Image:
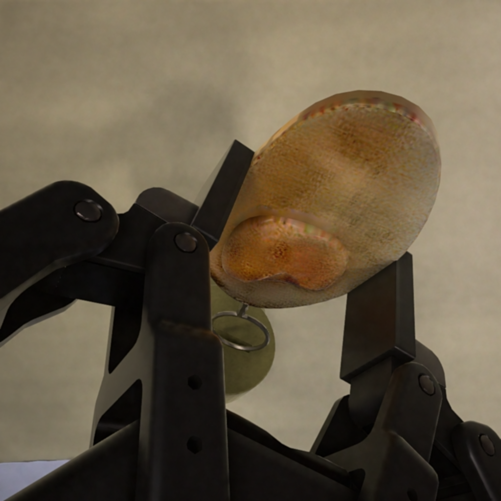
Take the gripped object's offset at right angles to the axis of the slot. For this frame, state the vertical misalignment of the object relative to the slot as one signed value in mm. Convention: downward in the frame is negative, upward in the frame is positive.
-5 mm
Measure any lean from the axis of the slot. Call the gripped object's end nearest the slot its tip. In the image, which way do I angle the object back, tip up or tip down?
Tip up
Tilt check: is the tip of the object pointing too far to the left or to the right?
left
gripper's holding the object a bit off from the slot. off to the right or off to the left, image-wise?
to the right
